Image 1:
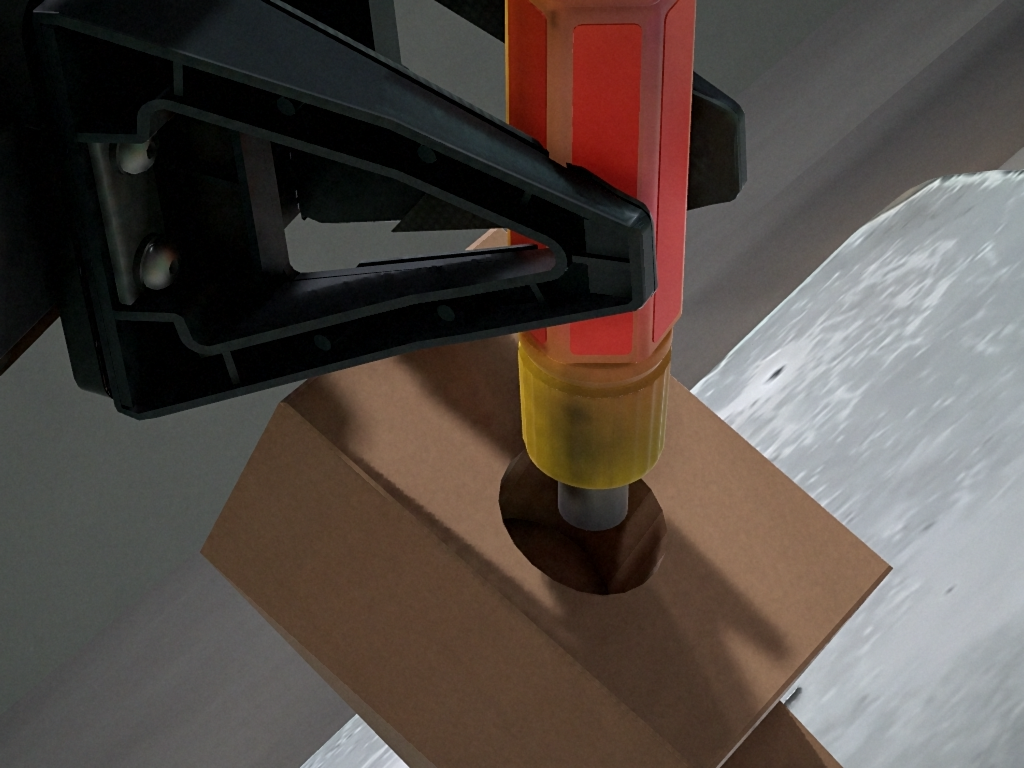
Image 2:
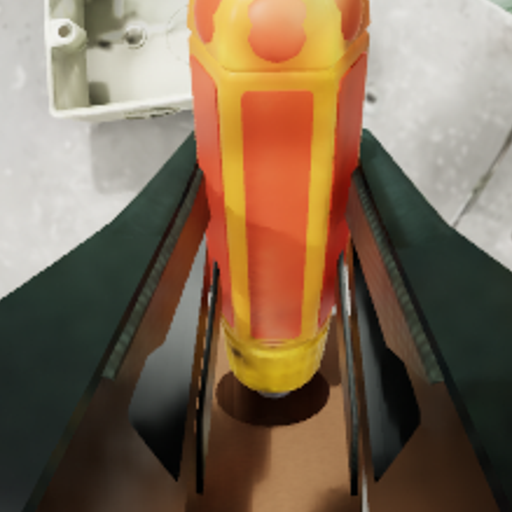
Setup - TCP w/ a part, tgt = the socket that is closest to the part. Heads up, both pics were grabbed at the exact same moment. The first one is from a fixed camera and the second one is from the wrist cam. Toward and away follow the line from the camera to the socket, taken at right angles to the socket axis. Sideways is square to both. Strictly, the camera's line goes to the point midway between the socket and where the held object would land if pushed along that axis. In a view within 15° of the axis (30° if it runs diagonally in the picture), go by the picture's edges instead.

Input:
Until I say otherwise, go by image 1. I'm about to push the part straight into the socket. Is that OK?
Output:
Not yet. Tilt the part's tail end 24 degrees right, pivoting on its leading end. Then guide it straight in.
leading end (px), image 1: (592, 510)
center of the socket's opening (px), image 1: (583, 516)
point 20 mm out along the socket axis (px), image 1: (635, 441)
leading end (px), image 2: (274, 381)
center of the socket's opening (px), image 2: (272, 391)
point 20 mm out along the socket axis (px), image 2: (271, 328)
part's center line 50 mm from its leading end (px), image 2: (274, 259)
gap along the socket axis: 2.8 mm
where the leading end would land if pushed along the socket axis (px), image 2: (274, 389)
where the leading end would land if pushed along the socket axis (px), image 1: (585, 520)
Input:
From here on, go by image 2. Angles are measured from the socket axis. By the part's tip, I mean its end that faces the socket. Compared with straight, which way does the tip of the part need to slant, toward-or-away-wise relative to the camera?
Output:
Toward the camera
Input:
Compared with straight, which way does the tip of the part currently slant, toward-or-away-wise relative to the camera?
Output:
Away from the camera
